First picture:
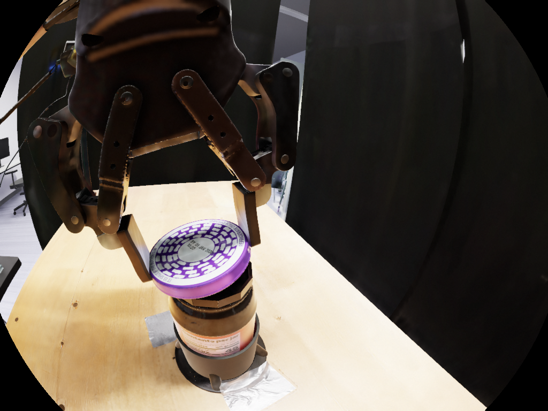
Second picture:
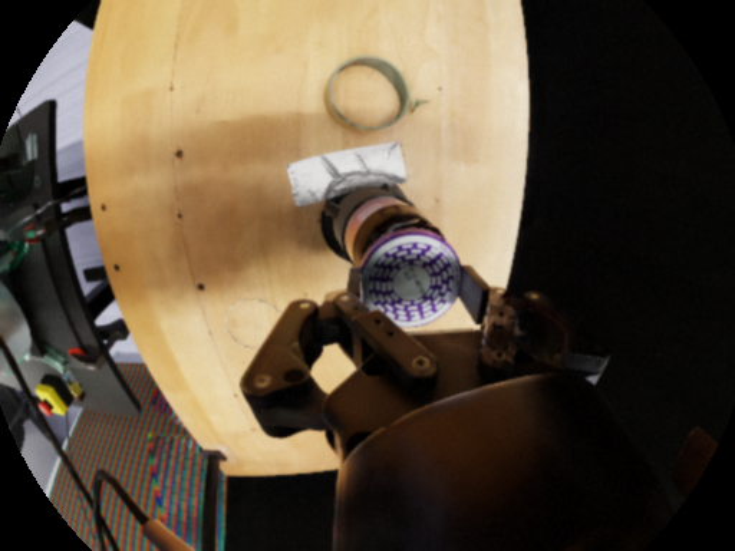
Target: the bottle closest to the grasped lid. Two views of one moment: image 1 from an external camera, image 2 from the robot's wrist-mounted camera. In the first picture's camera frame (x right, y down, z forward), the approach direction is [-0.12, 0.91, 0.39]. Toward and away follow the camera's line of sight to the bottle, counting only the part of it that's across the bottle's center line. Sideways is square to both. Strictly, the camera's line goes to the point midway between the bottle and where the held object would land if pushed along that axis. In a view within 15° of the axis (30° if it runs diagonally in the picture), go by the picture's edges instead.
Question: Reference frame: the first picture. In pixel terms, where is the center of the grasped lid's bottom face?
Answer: (199, 257)

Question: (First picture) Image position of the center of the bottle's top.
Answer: (210, 267)

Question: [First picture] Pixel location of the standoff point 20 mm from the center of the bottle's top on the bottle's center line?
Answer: (208, 244)

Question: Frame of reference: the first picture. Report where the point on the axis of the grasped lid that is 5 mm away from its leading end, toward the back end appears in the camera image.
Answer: (196, 251)

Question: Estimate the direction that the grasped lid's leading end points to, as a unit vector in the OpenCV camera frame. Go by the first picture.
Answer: [0.08, 0.88, 0.47]

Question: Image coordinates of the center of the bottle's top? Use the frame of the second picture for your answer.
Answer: (413, 264)

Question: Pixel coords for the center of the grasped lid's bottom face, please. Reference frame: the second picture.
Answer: (409, 278)

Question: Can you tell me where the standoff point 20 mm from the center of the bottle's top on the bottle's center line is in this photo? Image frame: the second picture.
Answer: (425, 276)

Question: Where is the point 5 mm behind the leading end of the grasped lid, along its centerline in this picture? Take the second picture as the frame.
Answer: (411, 281)

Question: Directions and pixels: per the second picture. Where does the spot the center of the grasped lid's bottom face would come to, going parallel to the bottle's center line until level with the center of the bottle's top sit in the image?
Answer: (402, 270)

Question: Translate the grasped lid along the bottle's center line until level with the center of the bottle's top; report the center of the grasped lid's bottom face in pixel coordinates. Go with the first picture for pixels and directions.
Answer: (200, 272)

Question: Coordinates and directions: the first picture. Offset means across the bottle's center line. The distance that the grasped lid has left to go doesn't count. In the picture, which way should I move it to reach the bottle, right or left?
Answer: right

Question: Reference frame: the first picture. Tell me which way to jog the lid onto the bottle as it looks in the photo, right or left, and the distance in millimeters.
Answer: Right, 6.8 millimeters

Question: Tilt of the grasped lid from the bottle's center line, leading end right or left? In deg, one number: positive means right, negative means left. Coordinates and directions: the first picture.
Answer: +12.3

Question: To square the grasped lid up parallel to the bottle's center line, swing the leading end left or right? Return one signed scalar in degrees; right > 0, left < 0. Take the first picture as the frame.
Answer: -12.3

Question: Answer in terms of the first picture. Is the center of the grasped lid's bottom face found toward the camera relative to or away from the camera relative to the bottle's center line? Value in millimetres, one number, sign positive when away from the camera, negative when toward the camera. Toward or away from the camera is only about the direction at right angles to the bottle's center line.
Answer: -4.5

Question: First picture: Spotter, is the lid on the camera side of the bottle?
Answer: Yes

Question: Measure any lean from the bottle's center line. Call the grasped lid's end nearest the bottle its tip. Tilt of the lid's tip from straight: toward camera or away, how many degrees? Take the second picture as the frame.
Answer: Away, 8.9°
